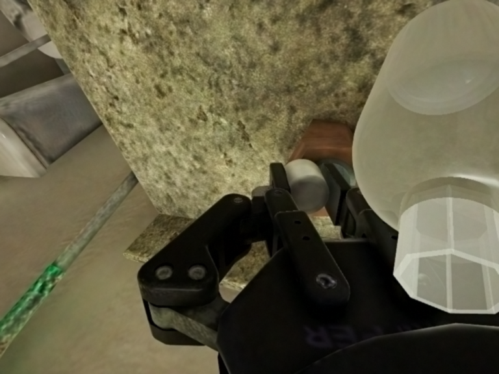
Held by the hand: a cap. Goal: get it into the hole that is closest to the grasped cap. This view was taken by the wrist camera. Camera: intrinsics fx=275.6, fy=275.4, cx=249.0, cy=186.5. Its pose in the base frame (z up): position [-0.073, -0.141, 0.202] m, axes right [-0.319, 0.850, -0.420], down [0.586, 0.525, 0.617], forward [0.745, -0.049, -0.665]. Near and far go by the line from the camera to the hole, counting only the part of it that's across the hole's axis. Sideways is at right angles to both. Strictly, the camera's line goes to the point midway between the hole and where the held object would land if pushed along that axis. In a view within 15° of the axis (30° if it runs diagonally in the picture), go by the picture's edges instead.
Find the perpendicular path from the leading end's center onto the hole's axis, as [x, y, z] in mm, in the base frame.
[-0.5, 20.7, -5.6]
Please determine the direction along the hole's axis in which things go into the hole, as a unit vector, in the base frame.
[0.44, -0.23, -0.87]
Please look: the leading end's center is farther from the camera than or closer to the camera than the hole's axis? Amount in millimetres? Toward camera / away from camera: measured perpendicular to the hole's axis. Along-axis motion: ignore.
closer, 16.0 mm
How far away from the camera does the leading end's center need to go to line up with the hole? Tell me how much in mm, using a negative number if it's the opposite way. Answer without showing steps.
16.0
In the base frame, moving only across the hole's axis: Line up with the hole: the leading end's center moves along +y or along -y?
+y
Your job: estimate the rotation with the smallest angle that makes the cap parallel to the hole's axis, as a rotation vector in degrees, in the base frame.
[2, -2, 2]
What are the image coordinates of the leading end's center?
(299, 178)
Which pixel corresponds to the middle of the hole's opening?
(327, 184)
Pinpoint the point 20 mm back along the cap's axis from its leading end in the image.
(305, 193)
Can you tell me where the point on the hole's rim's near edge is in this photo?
(319, 165)
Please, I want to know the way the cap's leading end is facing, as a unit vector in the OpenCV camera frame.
[0.01, -0.46, 0.89]
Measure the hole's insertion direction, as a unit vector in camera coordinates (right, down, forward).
[0.04, -0.40, 0.91]
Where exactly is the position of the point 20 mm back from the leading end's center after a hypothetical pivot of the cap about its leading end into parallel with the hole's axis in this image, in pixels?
(304, 191)
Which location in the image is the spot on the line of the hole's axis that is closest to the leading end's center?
(330, 189)
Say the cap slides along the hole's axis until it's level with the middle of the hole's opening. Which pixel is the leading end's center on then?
(298, 173)
